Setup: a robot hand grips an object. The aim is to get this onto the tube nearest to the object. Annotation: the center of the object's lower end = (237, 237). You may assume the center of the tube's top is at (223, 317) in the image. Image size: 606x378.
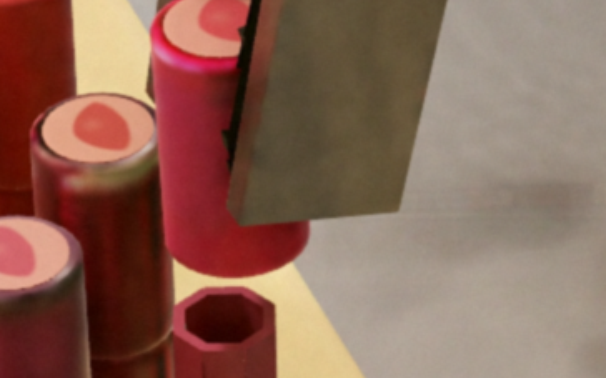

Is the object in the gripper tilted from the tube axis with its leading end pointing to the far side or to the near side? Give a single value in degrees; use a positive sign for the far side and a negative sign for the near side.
-1
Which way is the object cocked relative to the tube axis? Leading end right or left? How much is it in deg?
1° right
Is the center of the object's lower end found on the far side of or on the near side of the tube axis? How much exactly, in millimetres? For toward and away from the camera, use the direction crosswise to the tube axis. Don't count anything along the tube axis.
0.6 mm to the far side
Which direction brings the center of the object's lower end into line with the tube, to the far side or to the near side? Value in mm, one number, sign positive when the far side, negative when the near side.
-0.6
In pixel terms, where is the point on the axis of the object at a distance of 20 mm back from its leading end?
(228, 96)
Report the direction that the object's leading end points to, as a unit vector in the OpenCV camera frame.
[0.08, 0.80, 0.60]
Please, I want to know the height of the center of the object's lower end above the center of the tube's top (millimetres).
11.5
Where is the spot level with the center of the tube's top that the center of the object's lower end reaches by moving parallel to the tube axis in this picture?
(240, 314)
